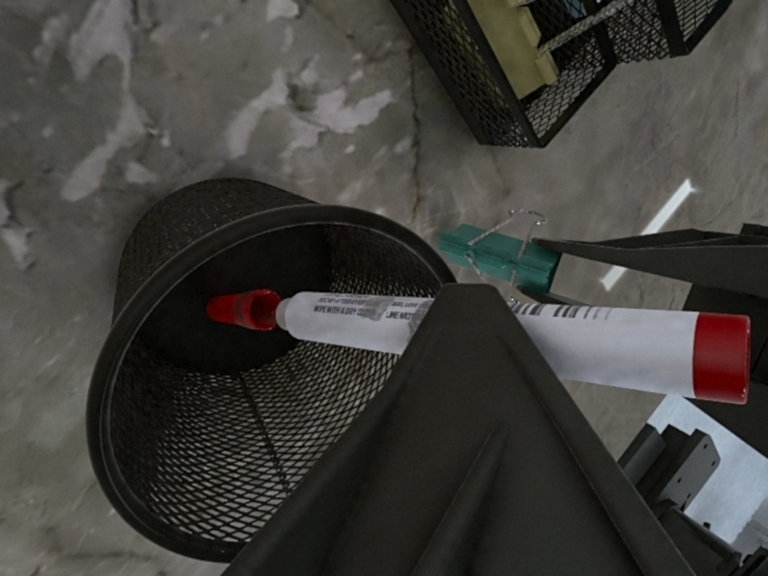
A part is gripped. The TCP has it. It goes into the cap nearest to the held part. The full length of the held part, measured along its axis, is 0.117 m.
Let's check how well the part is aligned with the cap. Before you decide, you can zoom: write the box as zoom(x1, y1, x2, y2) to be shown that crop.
zoom(190, 220, 370, 400)
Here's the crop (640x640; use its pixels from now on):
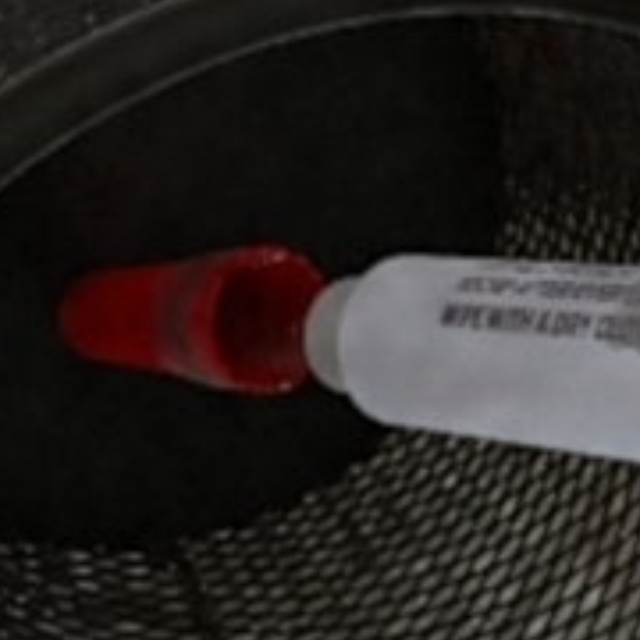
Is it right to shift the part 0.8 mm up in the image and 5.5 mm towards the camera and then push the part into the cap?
No. That move goes the wrong way. Swing the part's back end 2° up in the image, pivoting on its leading end. Move the part 0.8 mm up in the image and 5.5 mm away from the camera. Then push it straight in.
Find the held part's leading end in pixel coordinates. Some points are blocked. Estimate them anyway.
(296, 329)
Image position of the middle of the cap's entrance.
(271, 320)
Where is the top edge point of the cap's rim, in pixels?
(274, 254)
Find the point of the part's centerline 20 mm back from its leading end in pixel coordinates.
(444, 343)
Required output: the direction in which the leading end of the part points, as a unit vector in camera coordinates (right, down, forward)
[-0.76, -0.02, 0.65]
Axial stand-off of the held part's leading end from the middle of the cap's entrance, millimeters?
12.4 mm
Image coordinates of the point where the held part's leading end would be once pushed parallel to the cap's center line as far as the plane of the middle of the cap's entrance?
(220, 326)
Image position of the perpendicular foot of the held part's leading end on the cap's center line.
(347, 322)
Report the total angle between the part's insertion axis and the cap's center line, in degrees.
3
